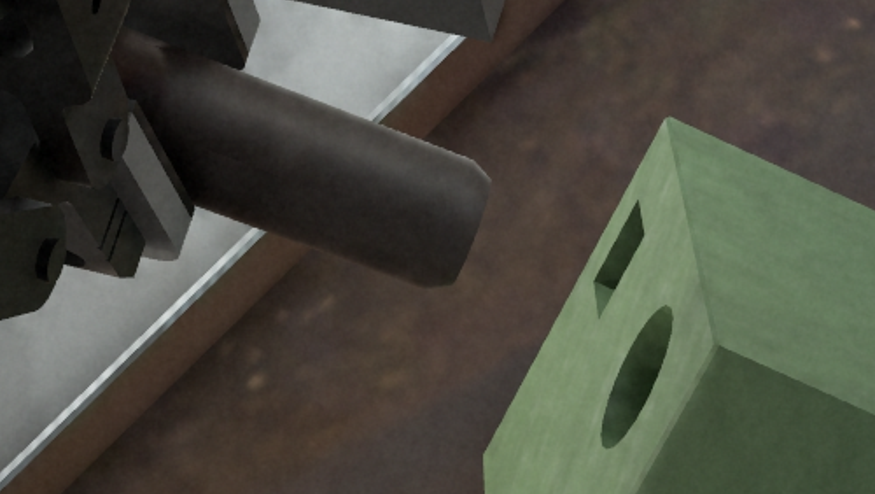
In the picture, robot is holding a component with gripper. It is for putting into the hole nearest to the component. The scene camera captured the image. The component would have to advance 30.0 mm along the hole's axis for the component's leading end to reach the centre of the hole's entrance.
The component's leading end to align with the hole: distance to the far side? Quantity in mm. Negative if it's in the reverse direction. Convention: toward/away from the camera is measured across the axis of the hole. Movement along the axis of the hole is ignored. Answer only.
7.9

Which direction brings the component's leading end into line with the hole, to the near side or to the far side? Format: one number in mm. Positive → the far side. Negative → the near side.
7.9

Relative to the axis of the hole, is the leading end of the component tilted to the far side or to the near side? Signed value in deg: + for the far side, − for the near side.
-4

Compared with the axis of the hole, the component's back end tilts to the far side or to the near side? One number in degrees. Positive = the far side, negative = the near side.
4

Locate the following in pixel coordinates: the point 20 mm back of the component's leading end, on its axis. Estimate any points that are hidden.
[325, 178]

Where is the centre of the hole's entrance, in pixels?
[636, 377]

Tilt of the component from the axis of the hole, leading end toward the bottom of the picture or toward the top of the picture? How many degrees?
4 degrees up

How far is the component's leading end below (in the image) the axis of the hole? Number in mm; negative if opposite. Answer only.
-8.5

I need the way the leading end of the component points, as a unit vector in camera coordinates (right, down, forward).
[0.93, 0.35, 0.10]

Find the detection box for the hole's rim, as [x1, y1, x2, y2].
[600, 305, 672, 449]

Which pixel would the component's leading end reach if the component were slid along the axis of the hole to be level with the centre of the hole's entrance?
[676, 324]

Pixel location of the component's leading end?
[470, 232]

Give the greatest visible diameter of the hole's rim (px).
156

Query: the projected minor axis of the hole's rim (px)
38

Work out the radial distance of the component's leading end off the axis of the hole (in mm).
11.6
